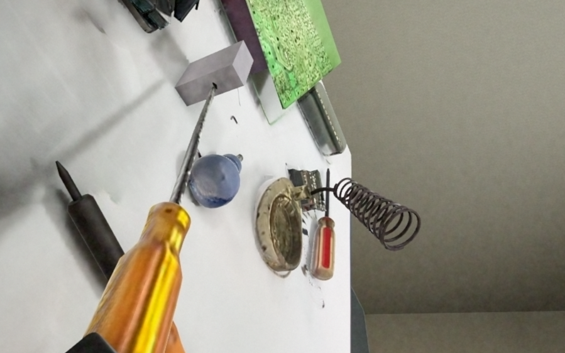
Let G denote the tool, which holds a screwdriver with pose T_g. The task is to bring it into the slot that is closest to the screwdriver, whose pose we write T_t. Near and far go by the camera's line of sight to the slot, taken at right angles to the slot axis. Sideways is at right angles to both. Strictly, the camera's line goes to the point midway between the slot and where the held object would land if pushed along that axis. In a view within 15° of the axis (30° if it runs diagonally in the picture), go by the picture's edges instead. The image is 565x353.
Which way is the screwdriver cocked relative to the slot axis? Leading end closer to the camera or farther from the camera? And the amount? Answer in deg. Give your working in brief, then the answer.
If it were straight, the screwdriver would be seen about 34° from end-on
It's seen about 25° from end-on
Its back end leans 34 - 25 = 9° closer to the camera, so its leading end points farther from the camera
Final answer: 9° farther
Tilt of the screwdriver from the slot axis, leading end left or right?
Left
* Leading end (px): [214, 87]
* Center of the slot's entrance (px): [215, 85]
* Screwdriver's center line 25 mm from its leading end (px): [208, 103]
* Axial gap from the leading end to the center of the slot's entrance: 1.6 mm
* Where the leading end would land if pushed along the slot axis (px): [214, 86]
